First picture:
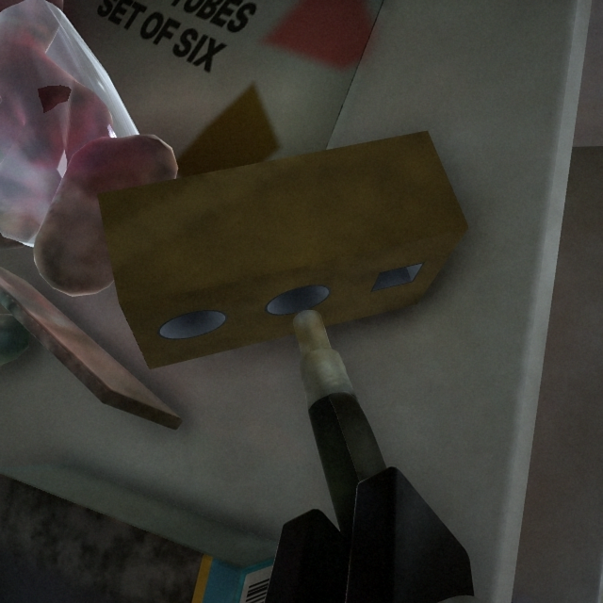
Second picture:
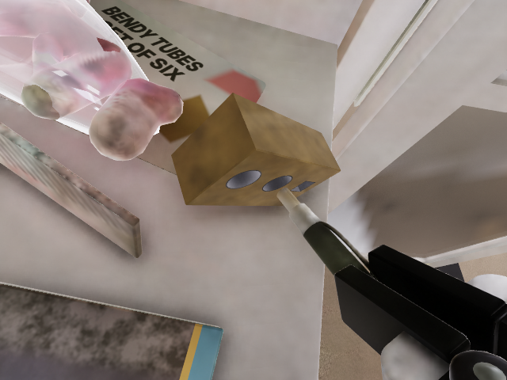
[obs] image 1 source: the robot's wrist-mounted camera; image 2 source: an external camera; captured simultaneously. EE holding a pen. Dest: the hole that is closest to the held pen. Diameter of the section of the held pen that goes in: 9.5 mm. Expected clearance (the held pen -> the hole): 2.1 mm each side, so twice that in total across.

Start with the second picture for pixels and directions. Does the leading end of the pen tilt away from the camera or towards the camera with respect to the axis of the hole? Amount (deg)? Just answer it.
13 deg away
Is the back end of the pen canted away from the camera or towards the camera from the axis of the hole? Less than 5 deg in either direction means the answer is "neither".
Towards
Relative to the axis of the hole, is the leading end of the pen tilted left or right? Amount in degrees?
15 deg left
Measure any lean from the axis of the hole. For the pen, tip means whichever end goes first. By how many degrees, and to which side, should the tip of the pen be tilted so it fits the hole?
15° to the right
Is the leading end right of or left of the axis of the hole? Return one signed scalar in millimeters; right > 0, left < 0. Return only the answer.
0.4
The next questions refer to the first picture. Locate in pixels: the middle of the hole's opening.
(298, 300)
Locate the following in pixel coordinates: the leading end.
(306, 318)
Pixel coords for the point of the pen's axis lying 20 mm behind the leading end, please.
(331, 396)
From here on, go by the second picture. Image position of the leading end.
(282, 192)
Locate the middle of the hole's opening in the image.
(277, 183)
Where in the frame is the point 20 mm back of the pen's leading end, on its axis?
(309, 225)
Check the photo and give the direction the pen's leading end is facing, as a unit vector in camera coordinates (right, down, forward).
[-0.51, -0.67, 0.54]
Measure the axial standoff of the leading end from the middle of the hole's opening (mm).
4.4
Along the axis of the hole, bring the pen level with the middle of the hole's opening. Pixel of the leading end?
(278, 183)
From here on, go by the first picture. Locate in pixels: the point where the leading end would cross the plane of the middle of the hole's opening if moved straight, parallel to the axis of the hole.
(300, 299)
